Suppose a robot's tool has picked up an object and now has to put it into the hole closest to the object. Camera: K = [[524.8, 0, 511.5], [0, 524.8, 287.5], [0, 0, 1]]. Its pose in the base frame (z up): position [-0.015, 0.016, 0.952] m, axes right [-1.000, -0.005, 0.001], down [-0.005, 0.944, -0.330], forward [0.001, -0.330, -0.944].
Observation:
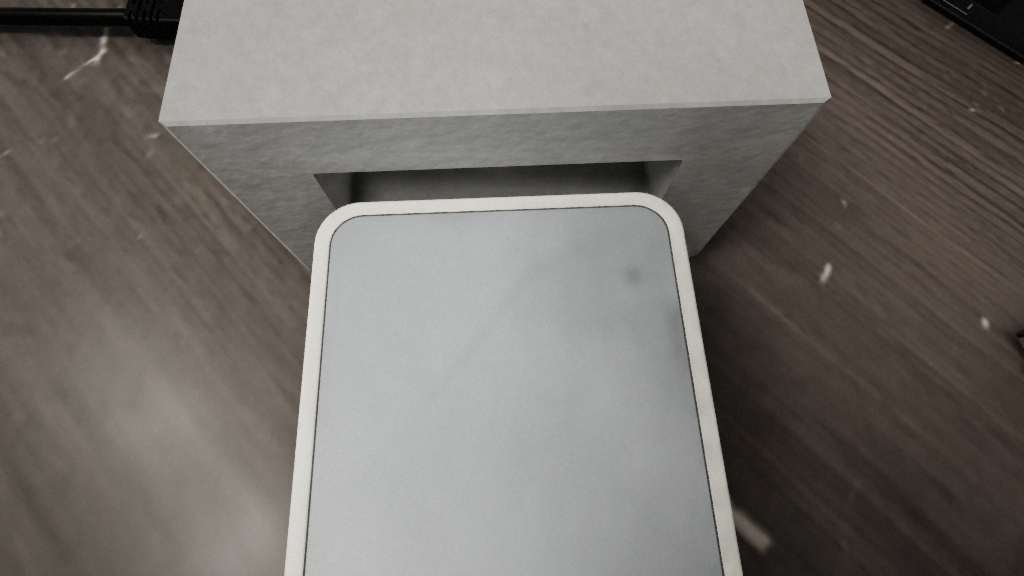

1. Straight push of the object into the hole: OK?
Yes. It's lined up and straight, so slide it straight in.
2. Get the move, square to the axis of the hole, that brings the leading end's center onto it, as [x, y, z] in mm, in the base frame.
[-0.3, 0.0, 0.3]
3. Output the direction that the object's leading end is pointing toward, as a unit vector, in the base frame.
[0.05, -1.00, -0.01]
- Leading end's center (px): (499, 221)
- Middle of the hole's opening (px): (500, 197)
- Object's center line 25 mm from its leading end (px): (504, 336)
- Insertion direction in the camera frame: [-0.04, -0.94, 0.33]
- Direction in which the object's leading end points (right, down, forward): [-0.04, -0.94, 0.34]
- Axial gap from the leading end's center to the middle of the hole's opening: 5.5 mm
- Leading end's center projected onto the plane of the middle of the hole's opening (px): (498, 198)
